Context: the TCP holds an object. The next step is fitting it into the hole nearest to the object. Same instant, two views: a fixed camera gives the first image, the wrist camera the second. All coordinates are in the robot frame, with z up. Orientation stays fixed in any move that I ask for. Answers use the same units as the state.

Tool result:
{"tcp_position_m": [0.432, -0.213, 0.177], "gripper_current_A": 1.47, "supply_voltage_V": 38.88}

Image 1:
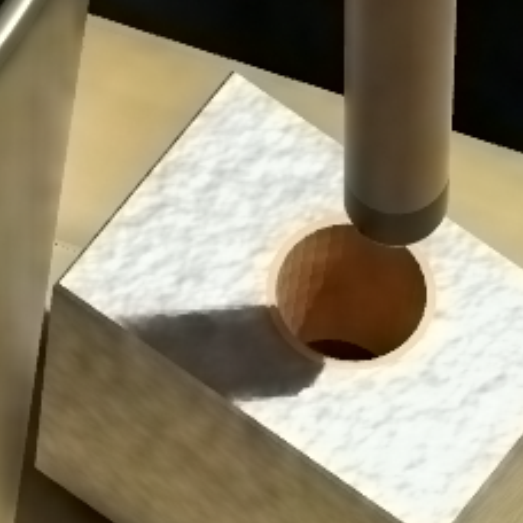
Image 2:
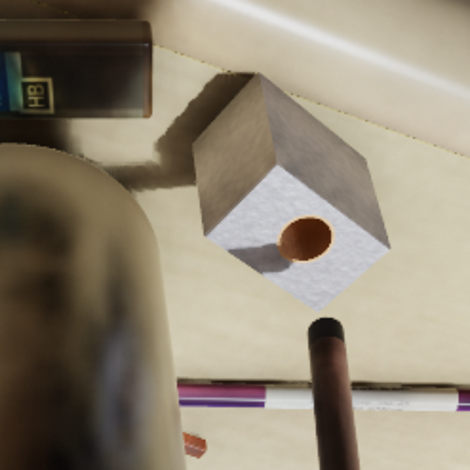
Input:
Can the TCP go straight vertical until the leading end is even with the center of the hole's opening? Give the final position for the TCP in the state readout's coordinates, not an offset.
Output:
[0.432, -0.213, 0.152]
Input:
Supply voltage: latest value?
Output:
38.88 V
